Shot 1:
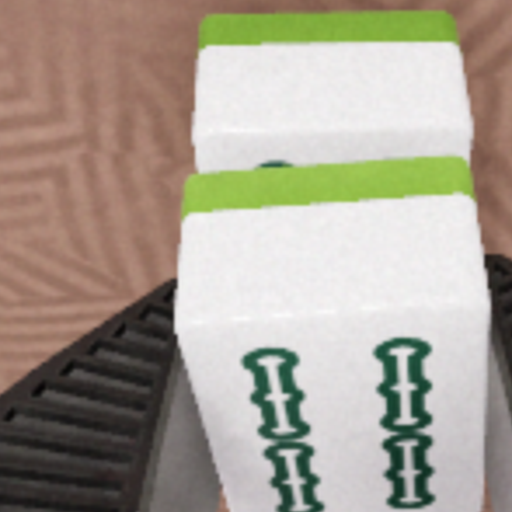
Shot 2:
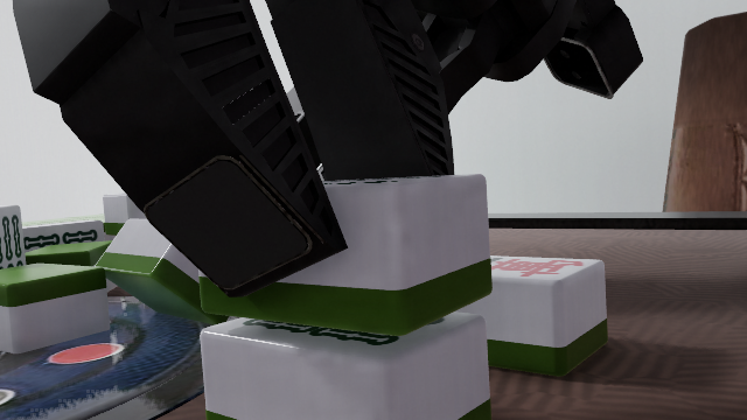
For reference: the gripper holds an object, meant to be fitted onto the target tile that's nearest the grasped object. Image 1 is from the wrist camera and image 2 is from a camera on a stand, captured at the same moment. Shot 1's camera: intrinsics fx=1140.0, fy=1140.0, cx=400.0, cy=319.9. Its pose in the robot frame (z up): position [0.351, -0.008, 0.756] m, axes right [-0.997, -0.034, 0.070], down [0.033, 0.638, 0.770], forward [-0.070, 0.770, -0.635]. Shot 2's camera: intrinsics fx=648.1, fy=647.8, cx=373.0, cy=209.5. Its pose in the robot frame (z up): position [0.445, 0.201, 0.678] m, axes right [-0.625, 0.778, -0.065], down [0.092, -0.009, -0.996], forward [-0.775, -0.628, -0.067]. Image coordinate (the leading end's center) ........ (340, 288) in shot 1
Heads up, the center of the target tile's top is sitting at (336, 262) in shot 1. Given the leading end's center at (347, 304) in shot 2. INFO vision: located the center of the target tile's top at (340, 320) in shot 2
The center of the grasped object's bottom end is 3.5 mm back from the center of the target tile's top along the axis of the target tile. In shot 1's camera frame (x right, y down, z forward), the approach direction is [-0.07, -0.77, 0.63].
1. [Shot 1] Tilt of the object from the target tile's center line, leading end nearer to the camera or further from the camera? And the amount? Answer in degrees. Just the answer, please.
0 degrees
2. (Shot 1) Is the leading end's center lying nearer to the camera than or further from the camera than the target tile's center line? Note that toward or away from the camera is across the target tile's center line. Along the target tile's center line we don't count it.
Further
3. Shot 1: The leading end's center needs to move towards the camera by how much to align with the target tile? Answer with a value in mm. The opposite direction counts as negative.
1.8
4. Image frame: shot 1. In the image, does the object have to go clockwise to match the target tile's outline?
Yes.
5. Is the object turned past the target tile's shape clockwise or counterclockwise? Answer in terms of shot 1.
counterclockwise
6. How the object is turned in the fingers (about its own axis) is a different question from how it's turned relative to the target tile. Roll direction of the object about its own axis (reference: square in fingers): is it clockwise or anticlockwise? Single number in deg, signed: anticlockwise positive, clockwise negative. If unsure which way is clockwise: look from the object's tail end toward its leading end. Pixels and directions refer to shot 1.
0
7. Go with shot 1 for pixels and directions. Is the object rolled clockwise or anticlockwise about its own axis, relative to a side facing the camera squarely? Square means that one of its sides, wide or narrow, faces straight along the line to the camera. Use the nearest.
Anticlockwise
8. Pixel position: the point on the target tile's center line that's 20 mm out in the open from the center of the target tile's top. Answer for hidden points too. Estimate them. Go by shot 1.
(341, 374)
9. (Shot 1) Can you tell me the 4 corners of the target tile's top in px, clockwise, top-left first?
(189, 130), (476, 124), (450, 364), (224, 372)
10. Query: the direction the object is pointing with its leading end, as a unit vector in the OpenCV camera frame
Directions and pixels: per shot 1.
[-0.07, -0.77, 0.63]
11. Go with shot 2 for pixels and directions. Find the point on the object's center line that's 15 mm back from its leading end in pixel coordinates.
(342, 231)
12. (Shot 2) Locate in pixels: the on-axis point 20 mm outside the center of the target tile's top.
(333, 224)
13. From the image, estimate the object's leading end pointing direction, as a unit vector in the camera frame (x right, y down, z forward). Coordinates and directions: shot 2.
[0.06, 1.00, 0.07]
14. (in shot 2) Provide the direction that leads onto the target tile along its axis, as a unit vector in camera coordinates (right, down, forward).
[0.06, 1.00, 0.07]
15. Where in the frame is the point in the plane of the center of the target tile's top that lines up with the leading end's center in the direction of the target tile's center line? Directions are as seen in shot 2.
(348, 321)
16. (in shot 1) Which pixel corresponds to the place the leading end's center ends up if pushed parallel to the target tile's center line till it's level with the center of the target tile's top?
(340, 270)
